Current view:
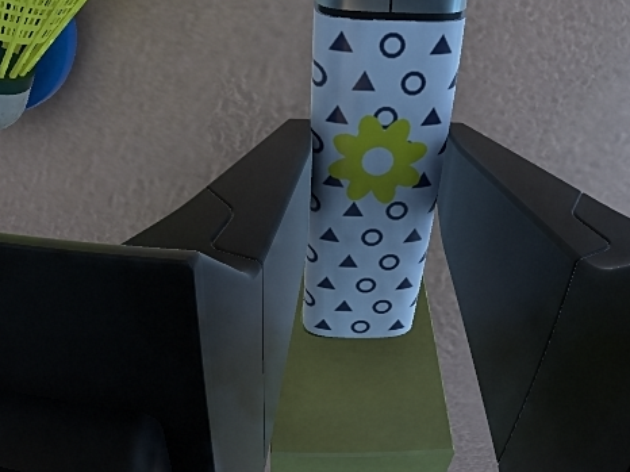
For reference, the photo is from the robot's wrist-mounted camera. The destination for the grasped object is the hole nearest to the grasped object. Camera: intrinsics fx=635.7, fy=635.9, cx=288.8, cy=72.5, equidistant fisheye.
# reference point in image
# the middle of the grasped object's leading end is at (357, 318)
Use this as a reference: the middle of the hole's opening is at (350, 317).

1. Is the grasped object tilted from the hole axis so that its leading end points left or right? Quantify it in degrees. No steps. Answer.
0 degrees

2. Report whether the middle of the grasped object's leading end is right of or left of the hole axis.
Right

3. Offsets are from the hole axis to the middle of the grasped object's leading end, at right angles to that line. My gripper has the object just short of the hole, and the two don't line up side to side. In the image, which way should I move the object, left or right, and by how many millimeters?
Left, 1.6 mm

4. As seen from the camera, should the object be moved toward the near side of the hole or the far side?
far

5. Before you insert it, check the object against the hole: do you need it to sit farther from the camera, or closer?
Farther

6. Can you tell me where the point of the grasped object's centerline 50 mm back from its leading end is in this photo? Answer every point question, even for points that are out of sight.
(380, 114)

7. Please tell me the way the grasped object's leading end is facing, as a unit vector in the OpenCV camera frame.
[-0.01, 0.89, 0.46]

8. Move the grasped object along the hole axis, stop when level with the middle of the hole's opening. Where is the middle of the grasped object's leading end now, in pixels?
(351, 367)

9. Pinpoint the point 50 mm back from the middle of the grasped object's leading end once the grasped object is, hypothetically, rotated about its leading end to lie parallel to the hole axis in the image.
(377, 113)

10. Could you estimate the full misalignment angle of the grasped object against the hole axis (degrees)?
0 degrees
